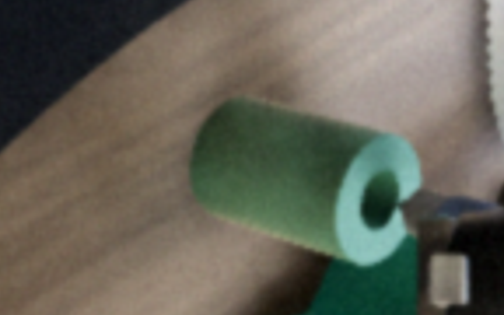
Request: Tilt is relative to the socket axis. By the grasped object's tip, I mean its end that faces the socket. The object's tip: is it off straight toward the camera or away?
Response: Away, by 10.8°.
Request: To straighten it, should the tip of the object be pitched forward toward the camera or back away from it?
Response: The tip should be pitched forward toward the camera.
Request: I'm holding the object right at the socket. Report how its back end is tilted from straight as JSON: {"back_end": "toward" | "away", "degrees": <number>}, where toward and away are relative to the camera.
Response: {"back_end": "toward", "degrees": 10.8}
